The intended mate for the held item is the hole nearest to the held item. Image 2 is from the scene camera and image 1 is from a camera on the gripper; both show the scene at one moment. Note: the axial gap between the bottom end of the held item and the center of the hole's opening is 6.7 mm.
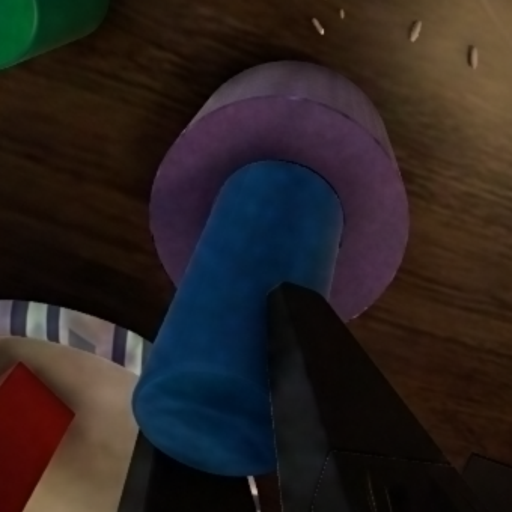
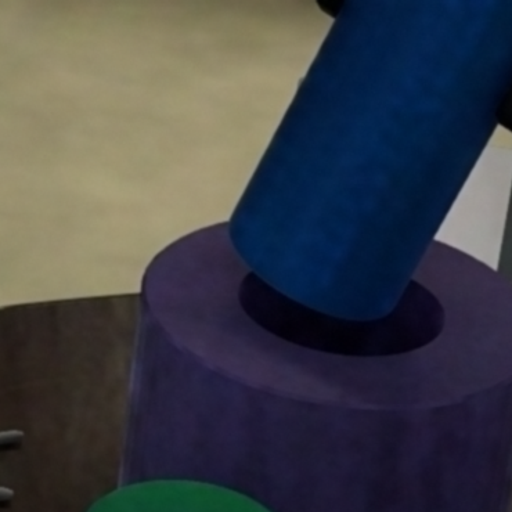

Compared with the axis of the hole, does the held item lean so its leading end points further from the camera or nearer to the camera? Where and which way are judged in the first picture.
nearer

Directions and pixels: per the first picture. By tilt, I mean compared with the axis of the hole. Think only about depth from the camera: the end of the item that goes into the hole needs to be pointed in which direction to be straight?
Away from the camera

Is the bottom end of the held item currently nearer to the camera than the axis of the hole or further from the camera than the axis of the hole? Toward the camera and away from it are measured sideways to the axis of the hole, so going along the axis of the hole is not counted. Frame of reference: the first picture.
nearer

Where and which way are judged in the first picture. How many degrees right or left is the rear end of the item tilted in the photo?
4° left.
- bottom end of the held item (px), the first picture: x=280, y=211
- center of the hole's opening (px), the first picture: x=277, y=224
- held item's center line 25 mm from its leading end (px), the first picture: x=258, y=283
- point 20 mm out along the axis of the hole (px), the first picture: x=271, y=257
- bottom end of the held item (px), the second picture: x=309, y=266
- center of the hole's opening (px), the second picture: x=341, y=304
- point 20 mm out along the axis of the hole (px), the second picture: x=358, y=193
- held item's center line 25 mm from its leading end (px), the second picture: x=379, y=137
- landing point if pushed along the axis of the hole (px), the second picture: x=304, y=303
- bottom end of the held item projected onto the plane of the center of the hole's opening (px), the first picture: x=282, y=201
